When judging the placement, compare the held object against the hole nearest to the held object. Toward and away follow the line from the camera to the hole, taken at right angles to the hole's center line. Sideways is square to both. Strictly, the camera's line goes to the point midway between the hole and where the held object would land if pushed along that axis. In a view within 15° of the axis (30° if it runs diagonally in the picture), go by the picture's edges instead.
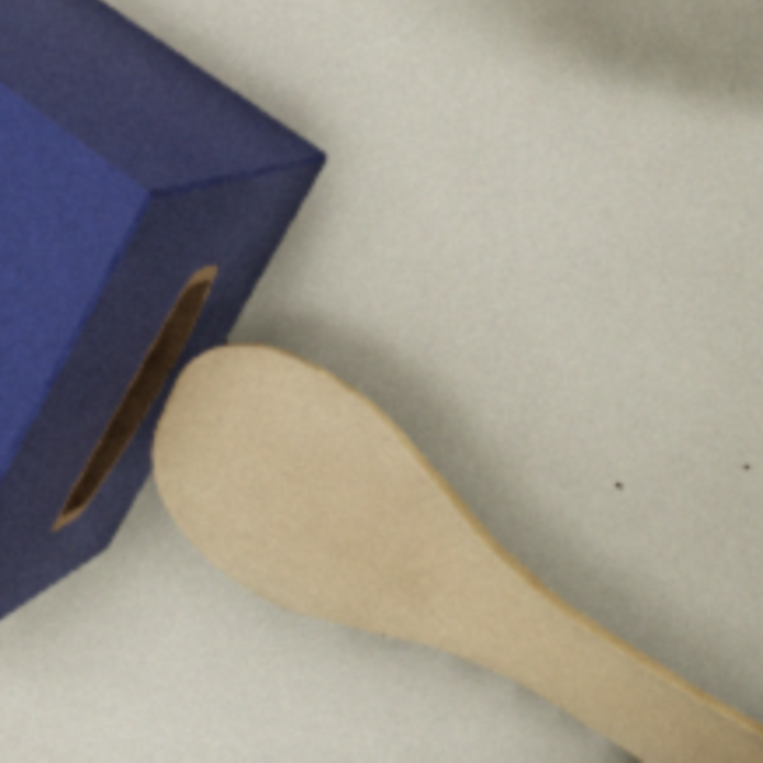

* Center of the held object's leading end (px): (168, 399)
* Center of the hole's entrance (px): (140, 396)
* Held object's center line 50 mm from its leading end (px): (513, 621)
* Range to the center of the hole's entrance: 17.2 cm
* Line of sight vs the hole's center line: 73°
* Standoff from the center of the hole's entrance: 2 mm
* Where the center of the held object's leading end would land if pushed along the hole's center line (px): (157, 390)
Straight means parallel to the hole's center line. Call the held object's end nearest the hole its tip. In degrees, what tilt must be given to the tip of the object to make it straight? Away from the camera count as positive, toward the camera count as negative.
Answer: -3°
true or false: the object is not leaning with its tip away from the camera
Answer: false
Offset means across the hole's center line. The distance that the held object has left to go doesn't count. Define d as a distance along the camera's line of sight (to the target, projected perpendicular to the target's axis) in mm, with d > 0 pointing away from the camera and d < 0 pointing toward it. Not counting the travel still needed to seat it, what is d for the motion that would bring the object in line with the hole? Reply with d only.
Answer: -4
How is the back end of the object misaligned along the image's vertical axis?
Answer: Tilted up
